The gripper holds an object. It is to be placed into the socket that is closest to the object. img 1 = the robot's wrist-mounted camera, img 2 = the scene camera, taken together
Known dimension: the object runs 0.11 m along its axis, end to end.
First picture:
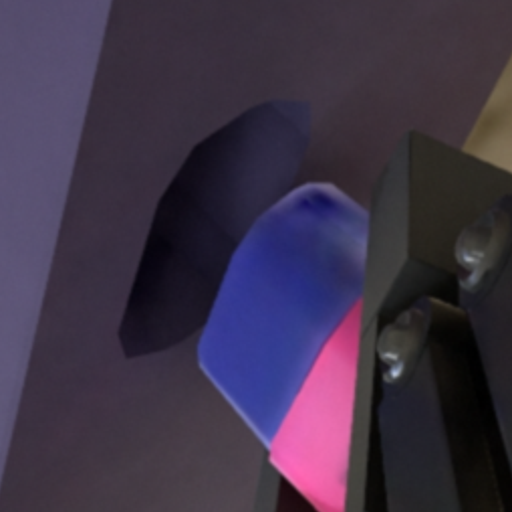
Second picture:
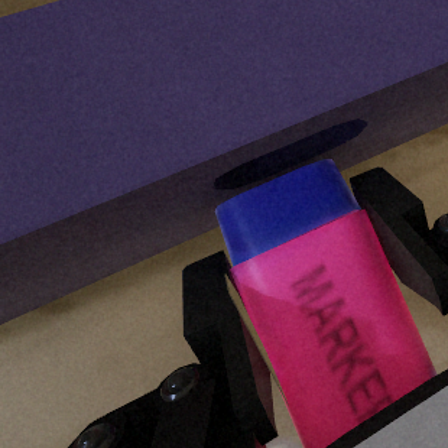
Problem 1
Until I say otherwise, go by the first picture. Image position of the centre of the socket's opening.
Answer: (214, 236)
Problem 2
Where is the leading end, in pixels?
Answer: (262, 277)
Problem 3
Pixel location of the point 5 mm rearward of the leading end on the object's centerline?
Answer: (300, 314)
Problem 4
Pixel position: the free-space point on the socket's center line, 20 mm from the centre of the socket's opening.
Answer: (377, 398)
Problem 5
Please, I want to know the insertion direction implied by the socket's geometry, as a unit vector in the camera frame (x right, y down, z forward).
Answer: [-0.68, -0.66, 0.33]
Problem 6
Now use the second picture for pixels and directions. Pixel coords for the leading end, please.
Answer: (276, 184)
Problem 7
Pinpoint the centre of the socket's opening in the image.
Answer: (294, 154)
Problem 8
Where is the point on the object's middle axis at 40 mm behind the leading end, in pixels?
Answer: (365, 379)
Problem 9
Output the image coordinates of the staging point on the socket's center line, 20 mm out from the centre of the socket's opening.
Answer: (340, 252)
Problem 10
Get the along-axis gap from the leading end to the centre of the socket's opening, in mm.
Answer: 2.8 mm
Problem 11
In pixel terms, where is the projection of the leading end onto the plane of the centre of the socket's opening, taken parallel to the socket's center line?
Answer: (270, 172)
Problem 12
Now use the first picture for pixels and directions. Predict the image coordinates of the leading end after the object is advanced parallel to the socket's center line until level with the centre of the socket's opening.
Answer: (243, 258)
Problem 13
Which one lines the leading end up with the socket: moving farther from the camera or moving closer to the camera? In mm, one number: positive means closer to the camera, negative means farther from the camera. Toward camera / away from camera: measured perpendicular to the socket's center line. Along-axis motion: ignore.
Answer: 7.8
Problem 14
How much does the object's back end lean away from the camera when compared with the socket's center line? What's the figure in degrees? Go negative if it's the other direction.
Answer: 0.3
